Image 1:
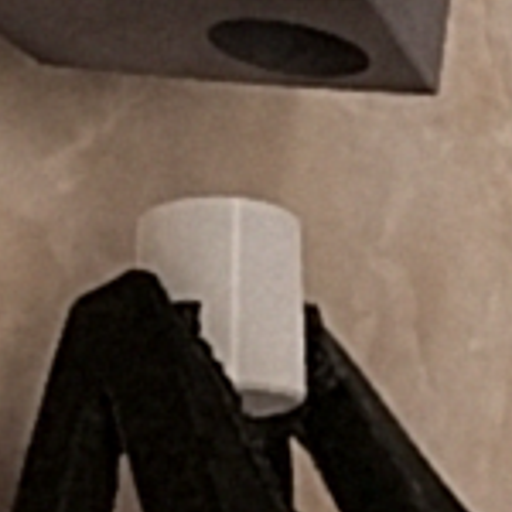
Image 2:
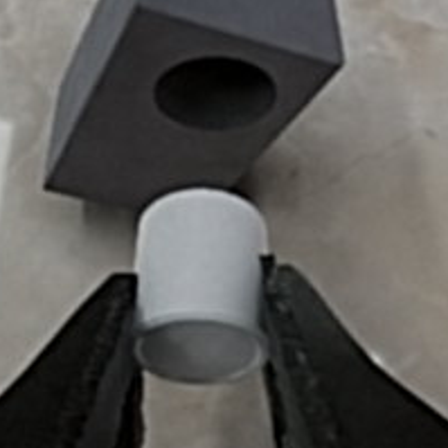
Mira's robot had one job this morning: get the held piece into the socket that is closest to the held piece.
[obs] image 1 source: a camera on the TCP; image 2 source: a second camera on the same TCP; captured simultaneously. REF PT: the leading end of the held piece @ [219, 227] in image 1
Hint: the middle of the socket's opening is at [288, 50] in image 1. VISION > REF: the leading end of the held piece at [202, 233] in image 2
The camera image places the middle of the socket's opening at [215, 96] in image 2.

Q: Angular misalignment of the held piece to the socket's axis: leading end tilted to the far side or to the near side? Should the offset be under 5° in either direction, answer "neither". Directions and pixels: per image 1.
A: far side
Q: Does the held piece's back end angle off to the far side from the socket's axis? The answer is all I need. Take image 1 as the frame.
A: no
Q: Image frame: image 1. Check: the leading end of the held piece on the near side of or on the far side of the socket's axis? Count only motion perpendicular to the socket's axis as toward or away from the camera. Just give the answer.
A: far side
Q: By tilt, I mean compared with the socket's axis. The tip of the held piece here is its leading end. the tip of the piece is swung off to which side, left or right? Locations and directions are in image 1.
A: left
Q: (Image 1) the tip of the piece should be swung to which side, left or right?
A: right
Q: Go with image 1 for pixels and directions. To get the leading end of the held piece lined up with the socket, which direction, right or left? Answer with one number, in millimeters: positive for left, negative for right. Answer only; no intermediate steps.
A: -4.2
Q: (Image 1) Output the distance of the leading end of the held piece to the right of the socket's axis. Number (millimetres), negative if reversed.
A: -4.2
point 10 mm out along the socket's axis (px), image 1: [273, 125]
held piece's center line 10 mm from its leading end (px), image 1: [219, 305]
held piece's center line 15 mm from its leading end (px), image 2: [199, 312]
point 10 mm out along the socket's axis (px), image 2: [215, 146]
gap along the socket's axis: 23.5 mm
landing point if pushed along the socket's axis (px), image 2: [204, 110]
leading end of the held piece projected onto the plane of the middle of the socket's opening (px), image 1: [254, 47]
